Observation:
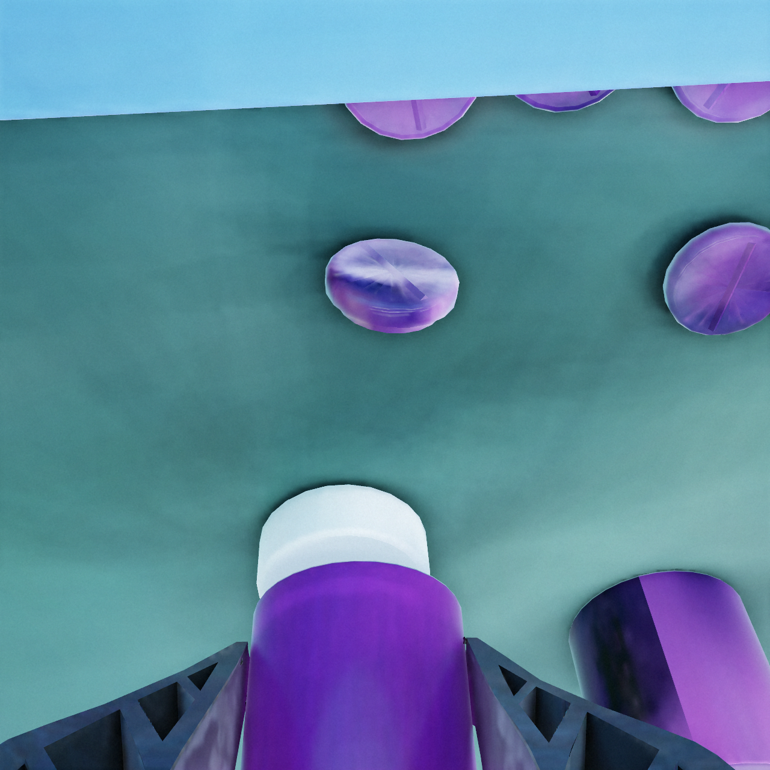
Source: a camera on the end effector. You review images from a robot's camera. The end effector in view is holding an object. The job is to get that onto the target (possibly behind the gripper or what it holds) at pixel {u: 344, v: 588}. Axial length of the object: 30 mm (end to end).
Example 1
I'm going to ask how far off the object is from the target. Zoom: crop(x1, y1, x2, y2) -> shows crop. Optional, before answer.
crop(160, 350, 580, 770)
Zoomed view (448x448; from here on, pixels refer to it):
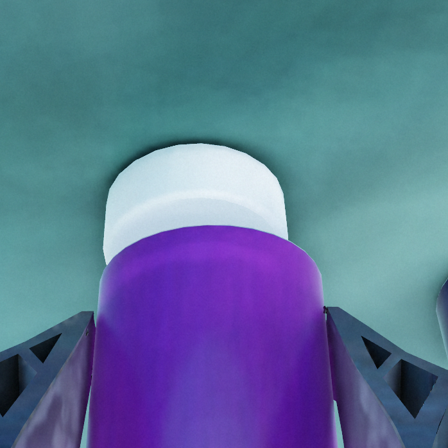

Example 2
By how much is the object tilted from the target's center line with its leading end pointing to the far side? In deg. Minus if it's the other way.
-6

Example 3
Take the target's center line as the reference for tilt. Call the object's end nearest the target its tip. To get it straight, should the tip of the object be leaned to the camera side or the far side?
Lean it 6° to the far side.

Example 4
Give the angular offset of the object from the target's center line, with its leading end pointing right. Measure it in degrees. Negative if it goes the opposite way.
1

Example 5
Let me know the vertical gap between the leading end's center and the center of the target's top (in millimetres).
3 mm

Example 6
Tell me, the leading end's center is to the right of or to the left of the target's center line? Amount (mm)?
right, 2 mm

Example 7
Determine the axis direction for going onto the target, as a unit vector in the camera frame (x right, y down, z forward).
[-0.05, -0.63, 0.77]

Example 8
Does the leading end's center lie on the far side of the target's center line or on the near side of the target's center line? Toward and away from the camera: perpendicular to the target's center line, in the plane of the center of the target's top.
far side

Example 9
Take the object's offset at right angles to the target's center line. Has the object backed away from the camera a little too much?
Yes

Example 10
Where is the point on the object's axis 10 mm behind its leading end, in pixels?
(211, 362)

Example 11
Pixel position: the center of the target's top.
(196, 253)

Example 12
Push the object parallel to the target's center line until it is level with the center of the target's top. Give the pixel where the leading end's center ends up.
(210, 268)

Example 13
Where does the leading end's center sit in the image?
(211, 286)

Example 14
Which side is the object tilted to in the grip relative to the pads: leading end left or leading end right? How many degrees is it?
left, 1°
